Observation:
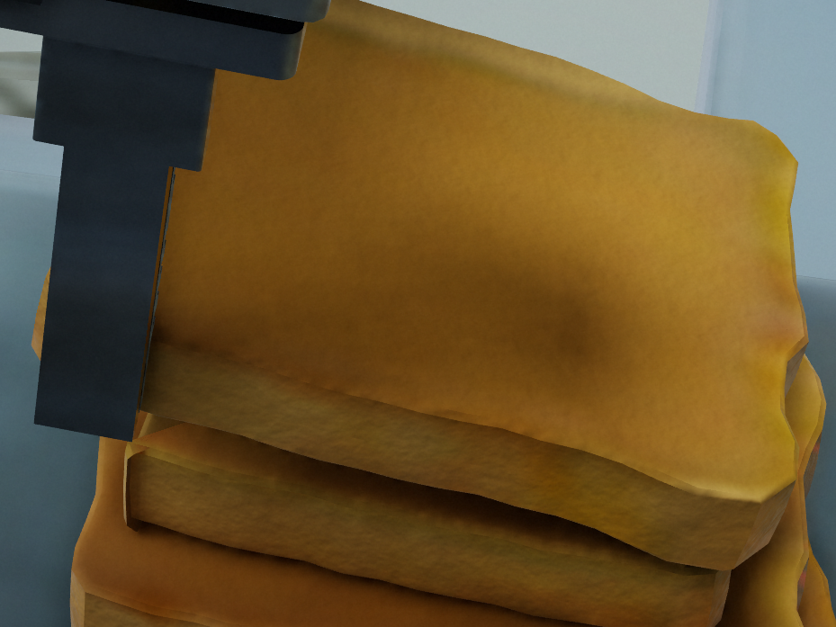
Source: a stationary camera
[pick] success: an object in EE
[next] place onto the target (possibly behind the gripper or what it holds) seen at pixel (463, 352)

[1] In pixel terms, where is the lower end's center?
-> (439, 292)

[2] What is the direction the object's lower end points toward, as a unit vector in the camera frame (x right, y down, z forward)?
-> [-0.25, 0.74, 0.63]

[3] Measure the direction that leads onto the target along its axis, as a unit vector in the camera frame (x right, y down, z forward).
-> [-0.09, 0.77, 0.64]

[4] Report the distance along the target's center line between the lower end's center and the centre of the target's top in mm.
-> 11 mm

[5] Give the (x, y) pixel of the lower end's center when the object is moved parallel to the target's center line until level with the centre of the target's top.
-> (433, 355)

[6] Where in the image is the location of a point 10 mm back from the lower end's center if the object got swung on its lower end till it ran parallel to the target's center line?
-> (445, 232)

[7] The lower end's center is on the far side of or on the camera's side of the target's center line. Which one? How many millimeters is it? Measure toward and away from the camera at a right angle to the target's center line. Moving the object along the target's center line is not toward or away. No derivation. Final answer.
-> 1 mm to the camera's side

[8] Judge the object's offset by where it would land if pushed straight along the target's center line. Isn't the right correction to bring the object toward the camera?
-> No

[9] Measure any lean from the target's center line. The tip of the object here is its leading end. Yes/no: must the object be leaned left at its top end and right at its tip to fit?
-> yes

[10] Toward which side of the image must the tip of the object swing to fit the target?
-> Right
